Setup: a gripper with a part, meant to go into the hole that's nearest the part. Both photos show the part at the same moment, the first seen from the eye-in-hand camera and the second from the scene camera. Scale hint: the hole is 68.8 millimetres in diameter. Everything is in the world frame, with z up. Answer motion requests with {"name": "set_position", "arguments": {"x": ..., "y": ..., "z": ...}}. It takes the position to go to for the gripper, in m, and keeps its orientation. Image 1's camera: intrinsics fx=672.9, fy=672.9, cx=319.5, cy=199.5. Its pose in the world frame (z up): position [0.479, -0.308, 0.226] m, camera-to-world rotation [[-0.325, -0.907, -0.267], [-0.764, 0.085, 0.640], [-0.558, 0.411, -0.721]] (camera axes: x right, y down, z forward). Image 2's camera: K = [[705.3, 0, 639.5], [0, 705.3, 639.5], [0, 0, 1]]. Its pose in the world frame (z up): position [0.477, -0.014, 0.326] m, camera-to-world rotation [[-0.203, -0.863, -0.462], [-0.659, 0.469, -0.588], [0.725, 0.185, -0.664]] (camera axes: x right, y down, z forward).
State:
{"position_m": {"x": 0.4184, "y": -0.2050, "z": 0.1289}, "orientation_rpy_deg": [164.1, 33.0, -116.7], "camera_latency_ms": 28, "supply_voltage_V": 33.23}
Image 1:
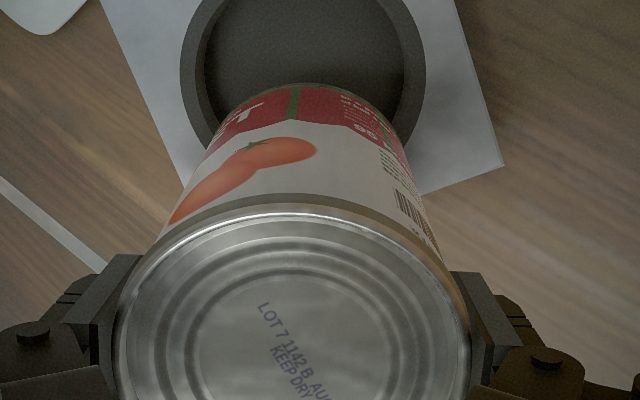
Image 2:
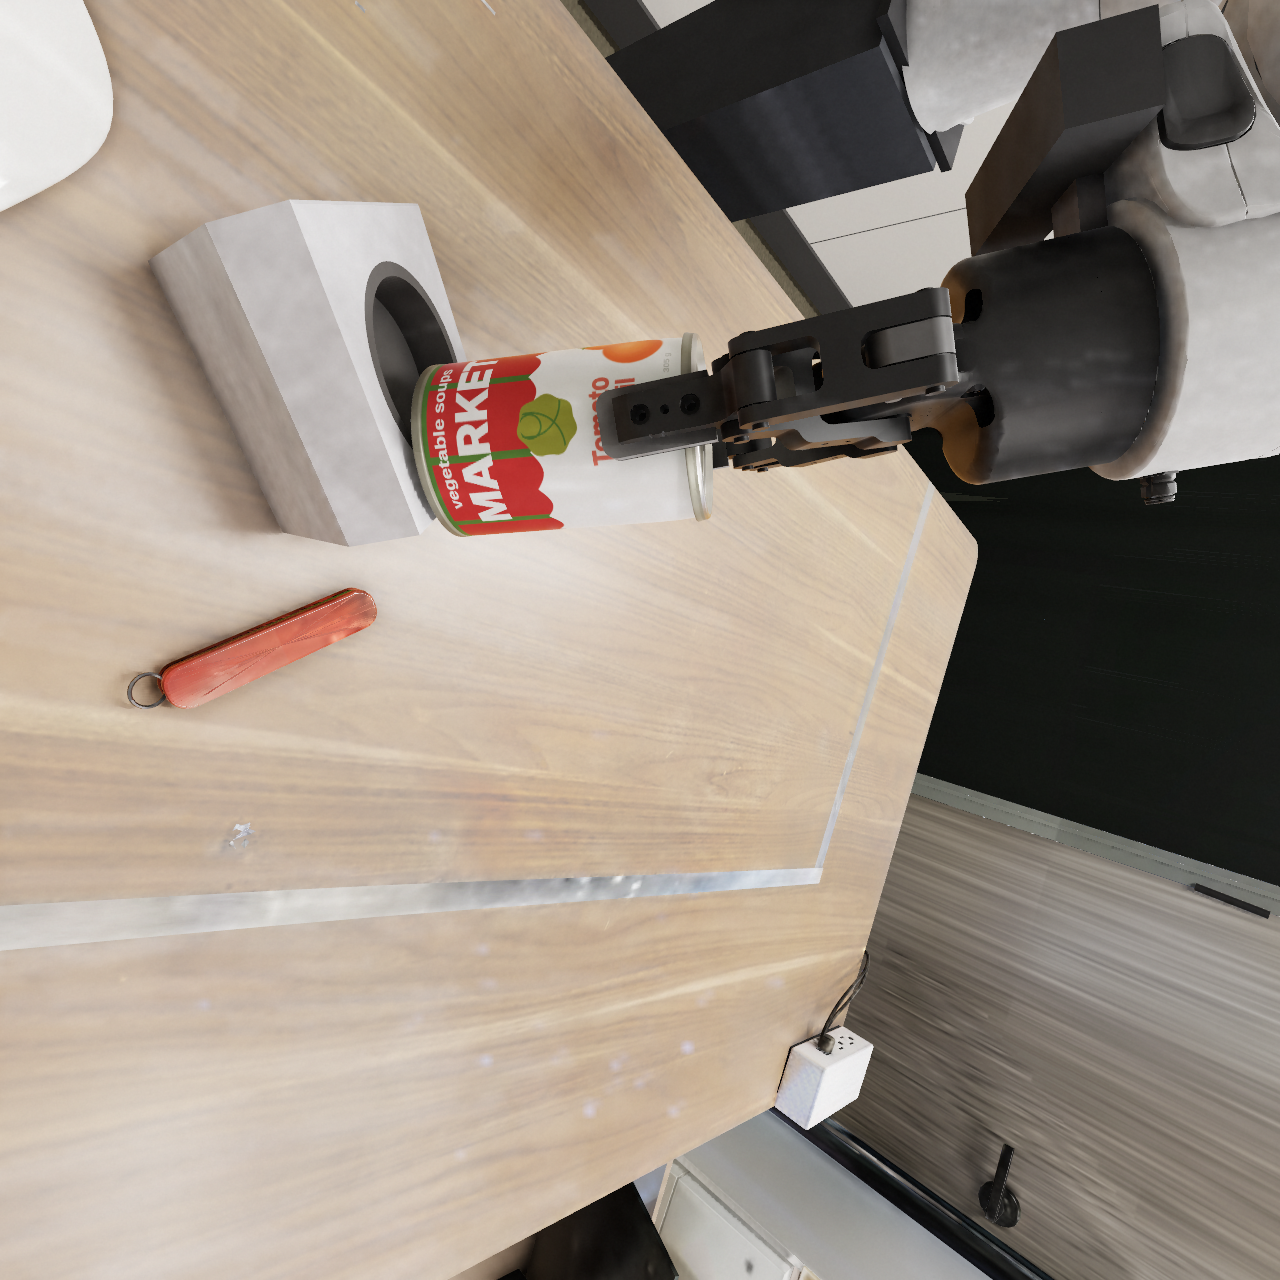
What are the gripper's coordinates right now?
{"x": 0.4184, "y": -0.2050, "z": 0.1289}
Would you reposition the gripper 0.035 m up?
{"name": "set_position", "arguments": {"x": 0.4184, "y": -0.2050, "z": 0.1639}}
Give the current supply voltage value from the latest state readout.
33.23 V
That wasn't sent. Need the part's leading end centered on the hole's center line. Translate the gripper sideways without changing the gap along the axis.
{"name": "set_position", "arguments": {"x": 0.4493, "y": -0.2128, "z": 0.1233}}
